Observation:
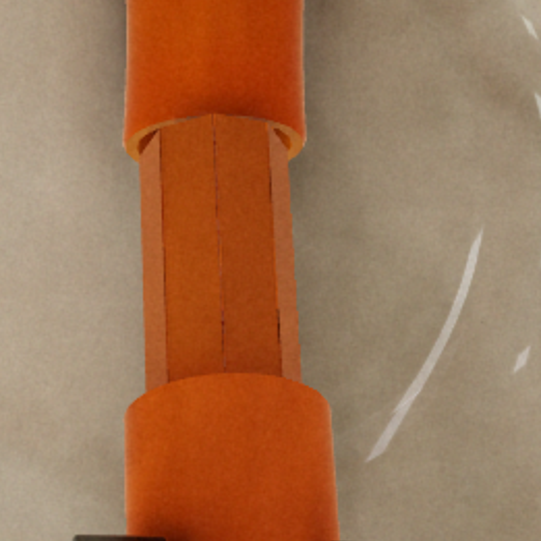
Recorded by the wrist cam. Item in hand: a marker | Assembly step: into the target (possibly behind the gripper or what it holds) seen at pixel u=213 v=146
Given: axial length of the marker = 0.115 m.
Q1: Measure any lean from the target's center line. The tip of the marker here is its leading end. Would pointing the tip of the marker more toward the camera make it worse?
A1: No
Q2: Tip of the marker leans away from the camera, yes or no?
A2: Yes
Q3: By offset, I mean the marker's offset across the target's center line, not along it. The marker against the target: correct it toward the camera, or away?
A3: away
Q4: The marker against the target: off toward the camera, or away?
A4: toward the camera
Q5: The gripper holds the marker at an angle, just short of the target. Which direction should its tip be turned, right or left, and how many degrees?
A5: Right, 2.5 degrees
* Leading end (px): [212, 153]
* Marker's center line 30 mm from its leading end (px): [226, 448]
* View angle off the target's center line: 69.7°
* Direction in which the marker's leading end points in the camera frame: [0.04, -0.91, 0.41]
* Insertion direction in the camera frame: [0.04, -0.98, 0.20]
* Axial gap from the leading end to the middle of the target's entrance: 4.4 mm
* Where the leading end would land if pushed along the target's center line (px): [212, 109]
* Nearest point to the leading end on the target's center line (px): [213, 189]
